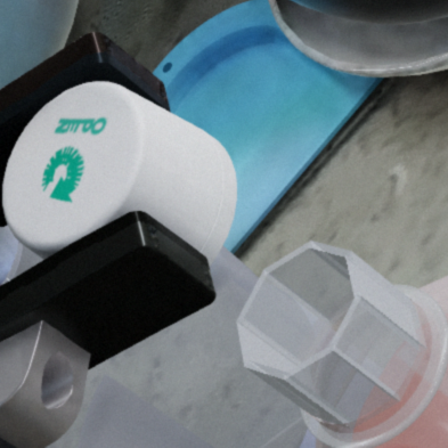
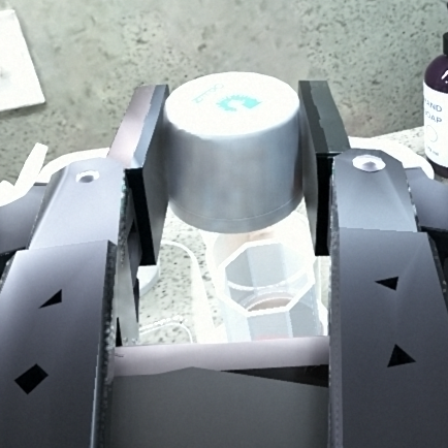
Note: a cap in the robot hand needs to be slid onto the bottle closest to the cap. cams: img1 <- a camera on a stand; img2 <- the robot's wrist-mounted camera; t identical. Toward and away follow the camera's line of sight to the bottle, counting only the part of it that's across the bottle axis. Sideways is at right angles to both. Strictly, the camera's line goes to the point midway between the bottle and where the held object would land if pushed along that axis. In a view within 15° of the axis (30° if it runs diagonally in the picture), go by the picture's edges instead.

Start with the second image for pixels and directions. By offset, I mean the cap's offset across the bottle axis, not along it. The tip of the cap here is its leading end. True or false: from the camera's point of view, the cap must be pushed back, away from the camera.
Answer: True
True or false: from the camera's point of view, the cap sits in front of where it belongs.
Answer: True
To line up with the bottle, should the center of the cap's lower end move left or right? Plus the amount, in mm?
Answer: Right, 3.3 mm
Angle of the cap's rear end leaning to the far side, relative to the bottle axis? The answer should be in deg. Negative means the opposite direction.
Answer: -1
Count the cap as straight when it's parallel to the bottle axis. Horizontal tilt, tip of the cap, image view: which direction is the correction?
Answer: Right
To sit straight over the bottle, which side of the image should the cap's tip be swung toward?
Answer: Right
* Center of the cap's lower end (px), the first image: (159, 219)
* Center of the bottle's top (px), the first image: (297, 309)
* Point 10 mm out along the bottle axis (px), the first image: (262, 282)
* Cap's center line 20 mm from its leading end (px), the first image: (81, 171)
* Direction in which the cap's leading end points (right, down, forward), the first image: [0.58, 0.40, 0.71]
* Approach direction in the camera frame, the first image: [0.59, 0.49, 0.64]
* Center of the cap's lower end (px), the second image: (236, 186)
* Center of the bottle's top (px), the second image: (265, 274)
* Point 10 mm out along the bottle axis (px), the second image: (260, 245)
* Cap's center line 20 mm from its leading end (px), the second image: (232, 112)
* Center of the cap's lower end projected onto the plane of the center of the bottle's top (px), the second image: (255, 288)
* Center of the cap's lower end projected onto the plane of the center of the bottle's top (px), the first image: (276, 308)
